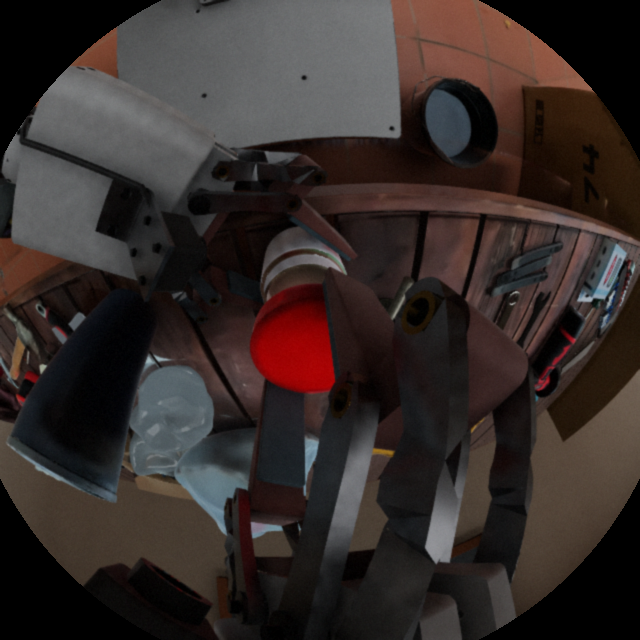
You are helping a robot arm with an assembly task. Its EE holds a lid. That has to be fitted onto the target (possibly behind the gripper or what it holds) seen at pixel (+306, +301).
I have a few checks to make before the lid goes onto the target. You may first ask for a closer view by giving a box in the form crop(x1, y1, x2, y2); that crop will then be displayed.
crop(240, 160, 460, 380)
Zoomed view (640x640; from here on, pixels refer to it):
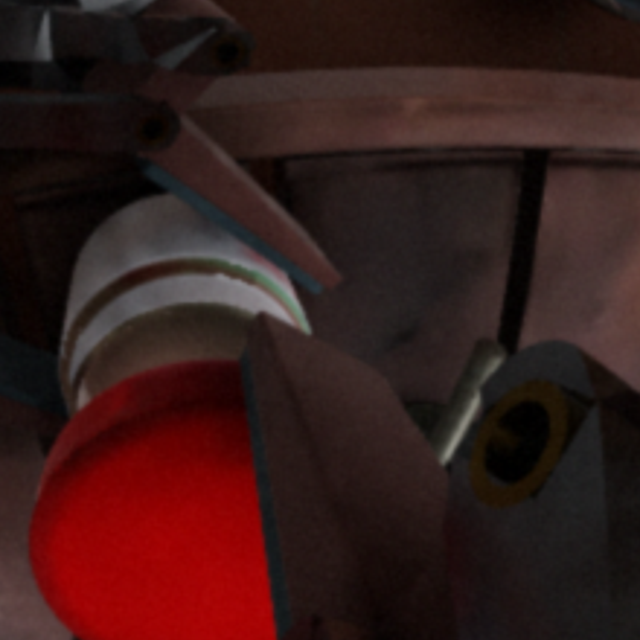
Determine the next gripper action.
Tilt the lid's tail end 2.5 deg to the right and 6.2 deg away from the viewer, pivoting on its leading end. Move the lid 0.7 mm to the left and 4.3 mm away from the viewer. Then guide it straight on.
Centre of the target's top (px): [193, 412]
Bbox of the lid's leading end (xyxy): [39, 358, 378, 628]
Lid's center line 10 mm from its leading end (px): [213, 552]
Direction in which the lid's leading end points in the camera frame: [-0.07, -0.56, 0.83]
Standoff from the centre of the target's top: 34.2 mm
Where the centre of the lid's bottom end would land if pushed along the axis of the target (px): [194, 395]
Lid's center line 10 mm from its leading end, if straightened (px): [216, 557]
